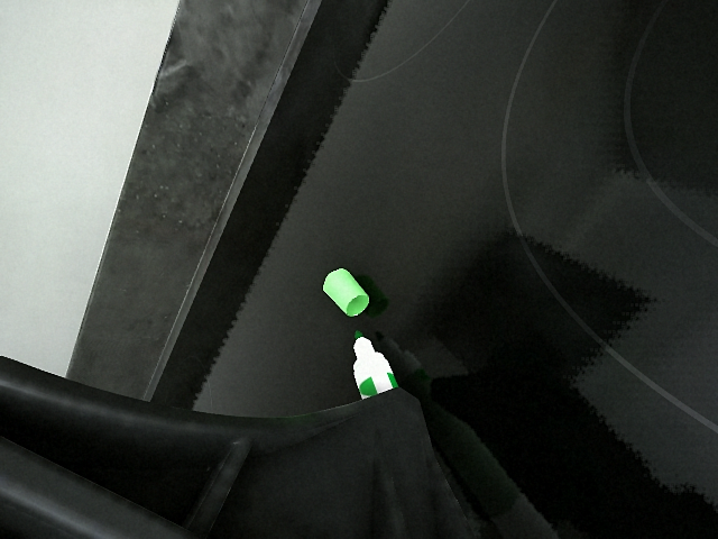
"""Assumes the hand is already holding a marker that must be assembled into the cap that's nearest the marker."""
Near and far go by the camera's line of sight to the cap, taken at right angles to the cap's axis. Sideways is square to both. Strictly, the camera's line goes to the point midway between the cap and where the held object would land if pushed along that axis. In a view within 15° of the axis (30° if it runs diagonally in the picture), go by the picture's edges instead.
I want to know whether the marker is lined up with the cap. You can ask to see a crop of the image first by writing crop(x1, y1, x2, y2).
crop(290, 260, 410, 380)
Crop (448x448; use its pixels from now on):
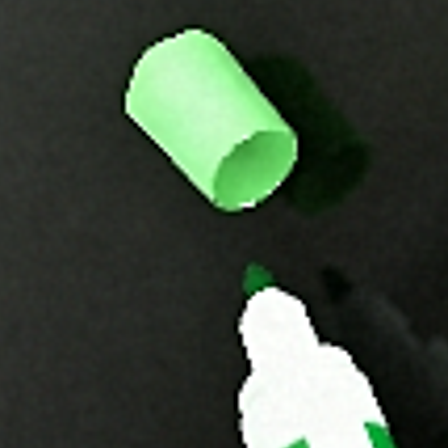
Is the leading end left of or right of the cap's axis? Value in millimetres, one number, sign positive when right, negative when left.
-9
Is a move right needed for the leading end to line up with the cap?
Yes
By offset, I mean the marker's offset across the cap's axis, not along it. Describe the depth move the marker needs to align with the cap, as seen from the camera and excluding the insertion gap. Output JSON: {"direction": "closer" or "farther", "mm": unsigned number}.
{"direction": "closer", "mm": 7}
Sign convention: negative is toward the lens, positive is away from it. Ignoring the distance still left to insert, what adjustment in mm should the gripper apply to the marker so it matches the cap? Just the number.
-7
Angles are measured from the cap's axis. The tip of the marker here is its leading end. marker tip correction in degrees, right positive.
-15
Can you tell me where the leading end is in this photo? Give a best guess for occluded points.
(252, 266)
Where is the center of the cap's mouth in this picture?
(254, 168)
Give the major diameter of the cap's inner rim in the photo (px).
98 px
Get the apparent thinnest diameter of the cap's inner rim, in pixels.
56 px
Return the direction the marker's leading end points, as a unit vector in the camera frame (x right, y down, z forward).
[-0.30, -0.63, 0.72]
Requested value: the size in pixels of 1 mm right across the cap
6.8
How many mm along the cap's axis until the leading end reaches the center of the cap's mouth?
8 mm
